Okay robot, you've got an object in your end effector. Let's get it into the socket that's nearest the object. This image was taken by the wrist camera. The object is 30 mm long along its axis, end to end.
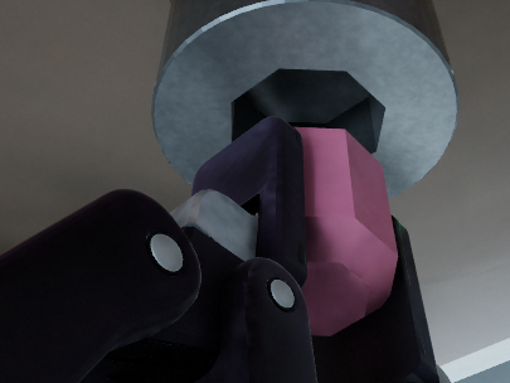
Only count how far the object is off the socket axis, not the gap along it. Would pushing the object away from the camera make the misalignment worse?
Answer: Yes

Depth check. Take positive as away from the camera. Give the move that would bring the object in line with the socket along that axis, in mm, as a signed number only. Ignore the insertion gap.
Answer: -3.2

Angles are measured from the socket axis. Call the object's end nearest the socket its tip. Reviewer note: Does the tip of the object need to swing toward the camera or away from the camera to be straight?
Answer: The tip needs to swing 10° toward the camera.

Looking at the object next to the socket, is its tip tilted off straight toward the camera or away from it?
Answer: Its tip is tilted off away from the camera.

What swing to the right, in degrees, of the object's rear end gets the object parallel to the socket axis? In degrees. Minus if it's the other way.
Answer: 0
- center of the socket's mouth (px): x=306, y=127
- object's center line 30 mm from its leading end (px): x=313, y=300
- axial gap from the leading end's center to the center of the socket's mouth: 12.9 mm
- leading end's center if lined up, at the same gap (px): x=308, y=173
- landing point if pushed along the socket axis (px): x=307, y=138
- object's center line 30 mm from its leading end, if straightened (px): x=315, y=318
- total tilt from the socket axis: 10°
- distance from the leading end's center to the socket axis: 3.2 mm
